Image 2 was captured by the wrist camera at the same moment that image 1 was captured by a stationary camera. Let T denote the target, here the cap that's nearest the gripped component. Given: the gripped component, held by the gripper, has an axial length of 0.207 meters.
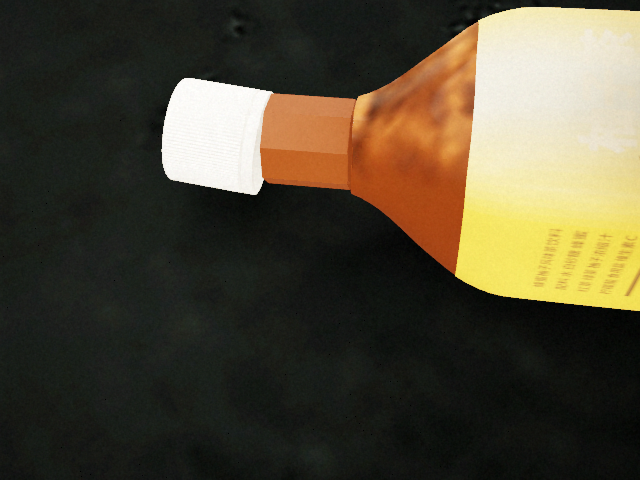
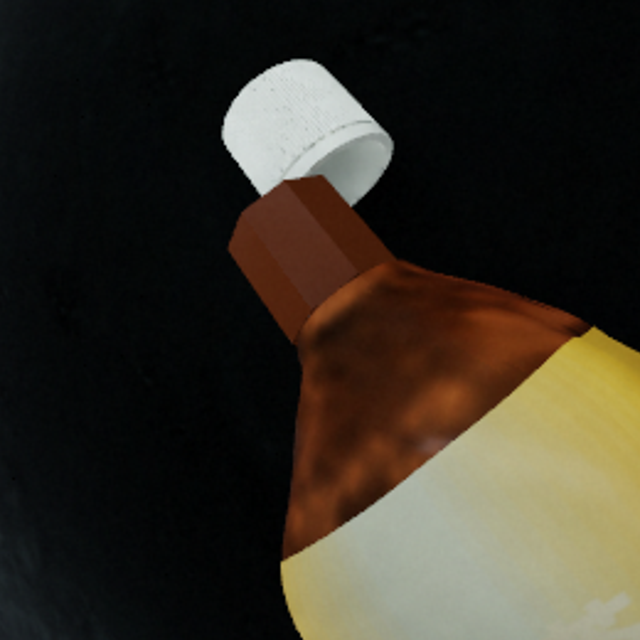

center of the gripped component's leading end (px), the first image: [269, 138]
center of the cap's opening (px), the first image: [264, 143]
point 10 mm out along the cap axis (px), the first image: [299, 150]
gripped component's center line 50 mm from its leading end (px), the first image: [464, 153]
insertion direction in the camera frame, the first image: [-0.98, -0.18, 0.08]
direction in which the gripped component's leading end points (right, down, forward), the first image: [-0.99, -0.09, 0.14]
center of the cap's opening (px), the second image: [339, 184]
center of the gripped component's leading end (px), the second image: [283, 221]
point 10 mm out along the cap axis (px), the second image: [367, 218]
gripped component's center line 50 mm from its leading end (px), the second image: [456, 441]
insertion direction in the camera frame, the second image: [-0.57, -0.71, 0.41]
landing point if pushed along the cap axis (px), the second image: [270, 204]
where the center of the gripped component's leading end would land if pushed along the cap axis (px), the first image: [253, 136]
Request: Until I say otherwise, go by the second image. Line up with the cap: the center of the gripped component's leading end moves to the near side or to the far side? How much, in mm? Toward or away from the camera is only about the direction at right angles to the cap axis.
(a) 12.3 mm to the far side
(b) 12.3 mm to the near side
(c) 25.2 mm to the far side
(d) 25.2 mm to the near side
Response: a
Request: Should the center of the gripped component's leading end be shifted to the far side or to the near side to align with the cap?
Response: far side
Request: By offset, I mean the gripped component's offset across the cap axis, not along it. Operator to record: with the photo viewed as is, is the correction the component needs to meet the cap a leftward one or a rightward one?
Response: Rightward
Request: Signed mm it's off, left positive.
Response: 13.2 mm
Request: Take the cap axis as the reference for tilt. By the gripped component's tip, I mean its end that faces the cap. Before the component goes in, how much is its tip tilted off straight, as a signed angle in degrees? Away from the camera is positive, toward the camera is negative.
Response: +6°
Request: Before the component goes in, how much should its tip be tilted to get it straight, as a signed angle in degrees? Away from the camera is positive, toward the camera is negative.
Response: -6°
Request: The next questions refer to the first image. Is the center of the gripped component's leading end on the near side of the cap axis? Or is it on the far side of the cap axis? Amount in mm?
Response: near side, 18.0 mm
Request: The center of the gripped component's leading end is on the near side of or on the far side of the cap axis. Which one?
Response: near side
